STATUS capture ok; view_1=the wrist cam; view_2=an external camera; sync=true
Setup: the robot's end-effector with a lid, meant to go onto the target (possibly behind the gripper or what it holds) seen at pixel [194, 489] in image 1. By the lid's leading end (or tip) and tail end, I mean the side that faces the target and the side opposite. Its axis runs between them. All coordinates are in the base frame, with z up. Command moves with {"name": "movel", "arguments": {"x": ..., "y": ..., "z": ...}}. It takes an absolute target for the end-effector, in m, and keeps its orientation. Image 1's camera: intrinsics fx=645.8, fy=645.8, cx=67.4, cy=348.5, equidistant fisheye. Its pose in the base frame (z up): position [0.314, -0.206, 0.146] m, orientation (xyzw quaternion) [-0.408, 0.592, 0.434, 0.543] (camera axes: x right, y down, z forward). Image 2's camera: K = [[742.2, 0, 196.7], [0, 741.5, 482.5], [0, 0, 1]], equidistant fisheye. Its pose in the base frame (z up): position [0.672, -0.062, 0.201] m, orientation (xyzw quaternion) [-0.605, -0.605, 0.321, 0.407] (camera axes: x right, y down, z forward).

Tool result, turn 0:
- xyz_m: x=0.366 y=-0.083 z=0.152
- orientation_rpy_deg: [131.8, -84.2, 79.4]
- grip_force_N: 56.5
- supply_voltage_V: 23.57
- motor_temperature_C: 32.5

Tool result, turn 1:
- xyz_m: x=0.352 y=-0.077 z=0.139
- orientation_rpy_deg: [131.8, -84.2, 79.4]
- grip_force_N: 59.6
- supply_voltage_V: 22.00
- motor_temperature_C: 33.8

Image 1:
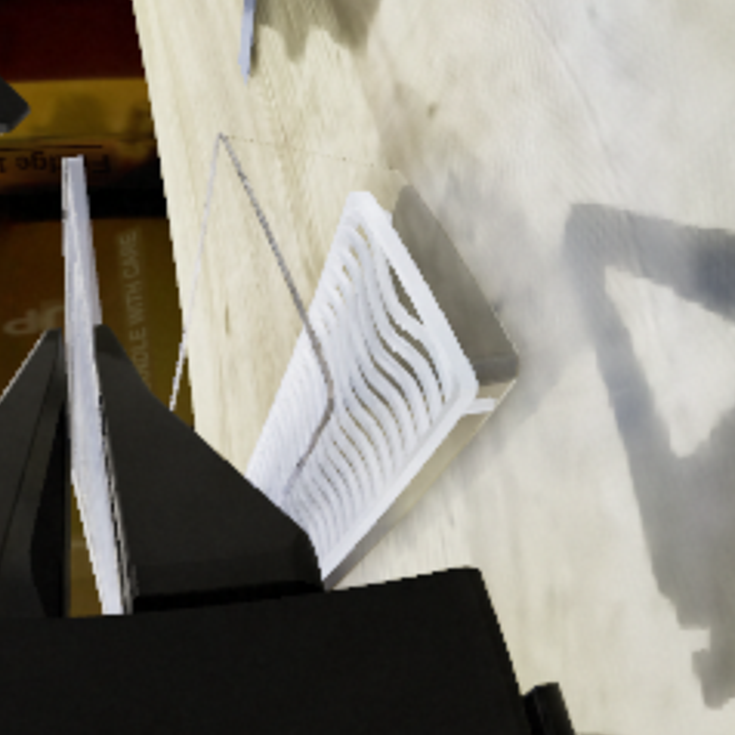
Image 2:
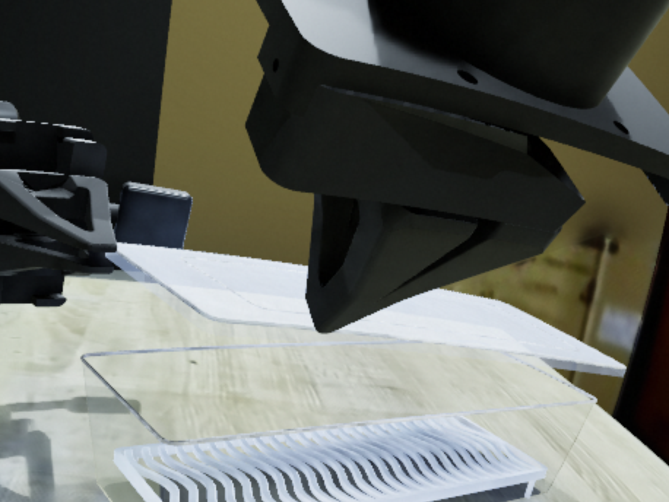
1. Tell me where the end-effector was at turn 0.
x=0.366 y=-0.083 z=0.152
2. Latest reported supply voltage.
22.00 V
